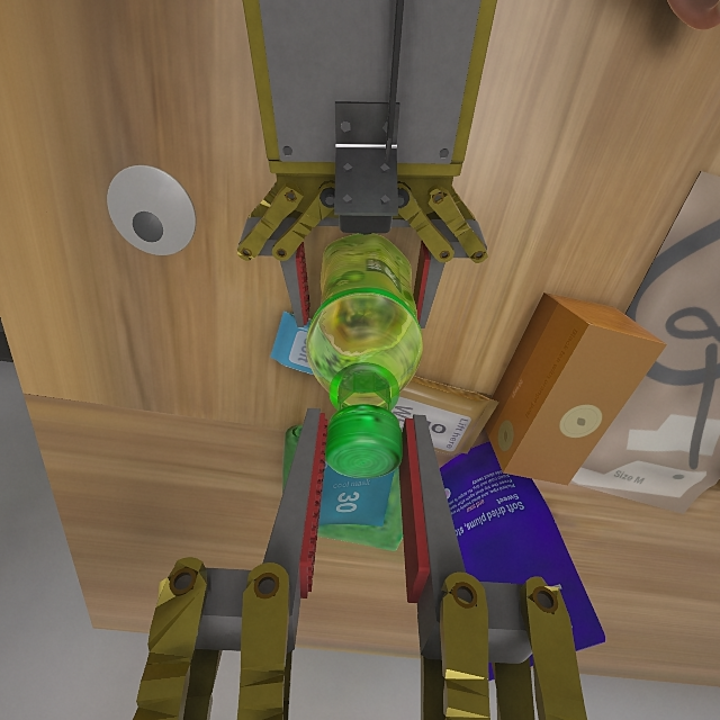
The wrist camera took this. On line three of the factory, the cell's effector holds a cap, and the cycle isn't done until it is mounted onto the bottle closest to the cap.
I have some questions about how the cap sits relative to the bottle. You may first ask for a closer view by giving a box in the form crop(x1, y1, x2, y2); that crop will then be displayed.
crop(290, 320, 440, 470)
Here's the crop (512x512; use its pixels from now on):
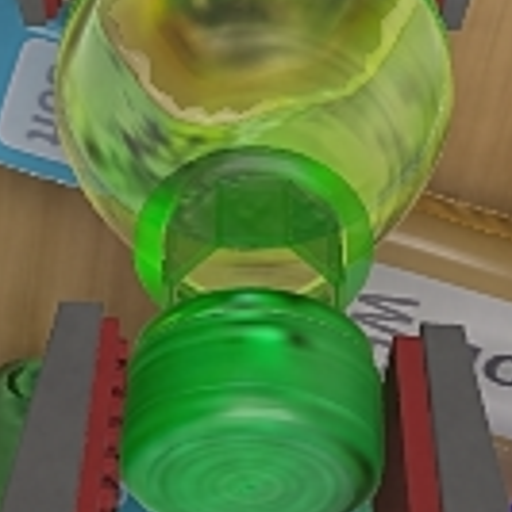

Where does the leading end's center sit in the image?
[253, 356]

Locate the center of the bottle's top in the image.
[253, 313]

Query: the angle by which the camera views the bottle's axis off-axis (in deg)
37 degrees

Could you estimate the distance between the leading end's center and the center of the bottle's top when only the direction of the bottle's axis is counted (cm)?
1.1 cm

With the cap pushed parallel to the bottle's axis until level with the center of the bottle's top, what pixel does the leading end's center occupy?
[253, 298]

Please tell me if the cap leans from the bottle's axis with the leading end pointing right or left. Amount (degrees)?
right, 1 degree

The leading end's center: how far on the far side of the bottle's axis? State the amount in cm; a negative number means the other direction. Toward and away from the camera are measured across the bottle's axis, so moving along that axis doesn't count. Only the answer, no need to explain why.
-0.2

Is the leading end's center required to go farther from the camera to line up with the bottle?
yes

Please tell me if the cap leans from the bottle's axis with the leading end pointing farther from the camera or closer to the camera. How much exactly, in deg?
closer, 17 degrees
